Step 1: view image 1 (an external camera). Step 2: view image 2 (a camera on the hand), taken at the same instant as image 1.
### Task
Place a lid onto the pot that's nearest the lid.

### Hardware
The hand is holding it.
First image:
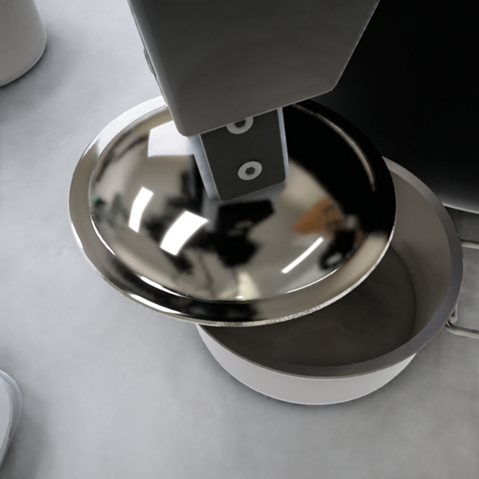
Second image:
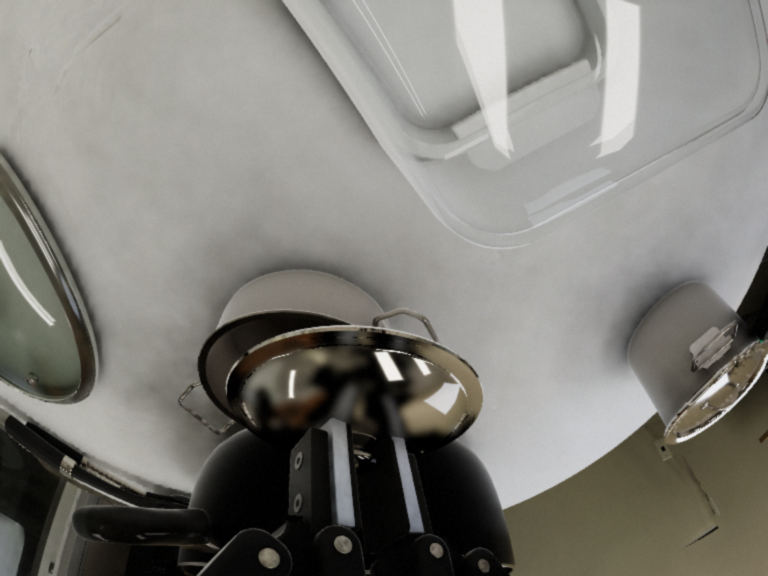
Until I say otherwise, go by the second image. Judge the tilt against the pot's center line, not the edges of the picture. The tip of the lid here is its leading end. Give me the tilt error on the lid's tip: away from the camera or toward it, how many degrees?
Toward the camera, 4°

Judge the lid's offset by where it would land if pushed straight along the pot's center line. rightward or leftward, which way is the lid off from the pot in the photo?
rightward

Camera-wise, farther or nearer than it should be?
Nearer
